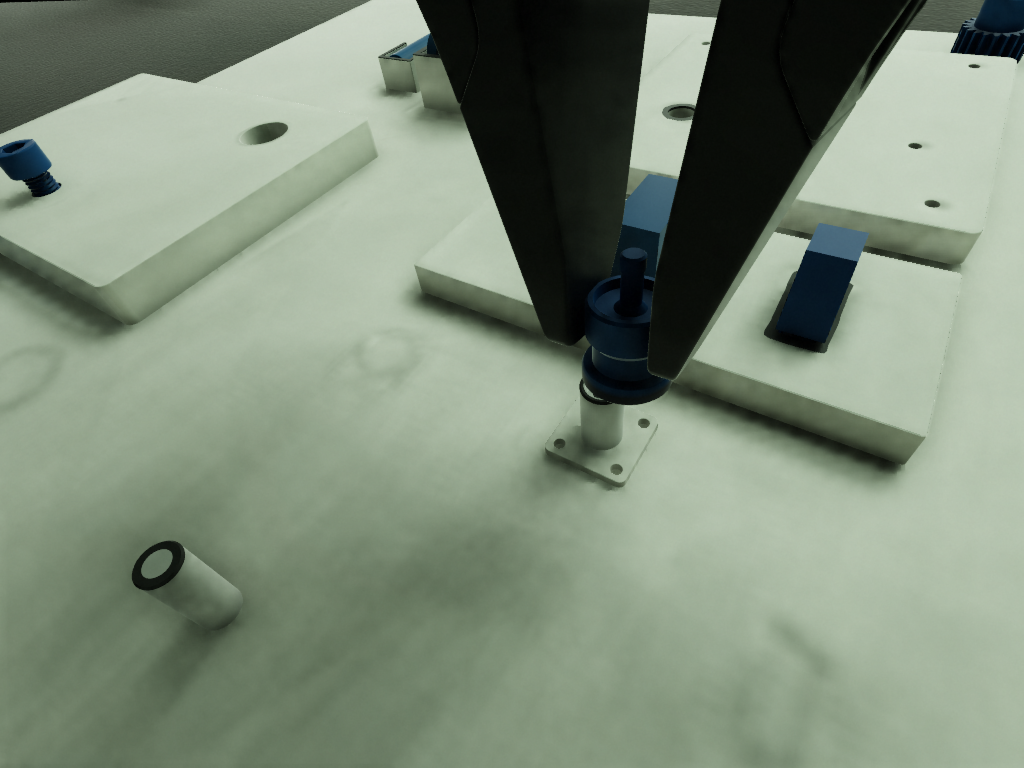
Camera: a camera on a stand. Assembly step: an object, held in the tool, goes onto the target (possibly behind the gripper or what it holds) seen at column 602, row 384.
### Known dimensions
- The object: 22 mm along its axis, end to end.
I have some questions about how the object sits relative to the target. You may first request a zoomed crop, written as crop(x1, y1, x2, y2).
crop(500, 160, 840, 500)
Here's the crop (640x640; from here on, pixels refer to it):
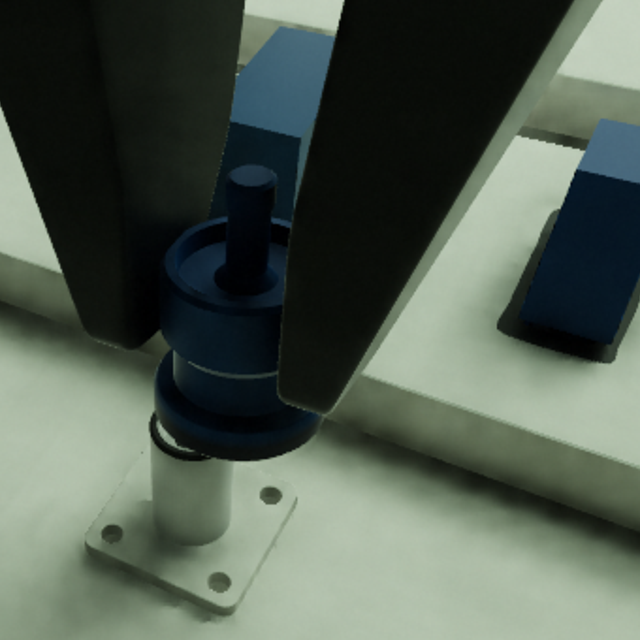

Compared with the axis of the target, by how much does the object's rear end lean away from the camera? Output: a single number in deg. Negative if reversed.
+6

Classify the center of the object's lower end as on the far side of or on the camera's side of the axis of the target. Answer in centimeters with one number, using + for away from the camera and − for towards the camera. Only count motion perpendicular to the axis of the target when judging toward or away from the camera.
-0.52

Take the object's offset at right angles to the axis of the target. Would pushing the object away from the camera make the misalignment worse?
No

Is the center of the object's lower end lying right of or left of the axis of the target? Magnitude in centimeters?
right, 0.40 cm

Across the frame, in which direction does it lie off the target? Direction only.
right

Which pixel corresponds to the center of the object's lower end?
(238, 406)

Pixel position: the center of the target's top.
(193, 423)

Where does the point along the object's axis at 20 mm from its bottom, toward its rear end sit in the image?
(250, 201)

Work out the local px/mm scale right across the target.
10.6

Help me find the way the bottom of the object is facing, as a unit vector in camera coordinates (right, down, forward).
[0.10, 0.73, 0.67]

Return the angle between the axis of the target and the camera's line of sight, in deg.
41°

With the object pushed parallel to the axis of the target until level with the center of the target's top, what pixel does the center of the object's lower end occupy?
(234, 468)

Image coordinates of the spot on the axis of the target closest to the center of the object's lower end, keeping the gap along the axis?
(194, 361)

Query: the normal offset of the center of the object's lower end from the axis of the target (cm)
0.65 cm
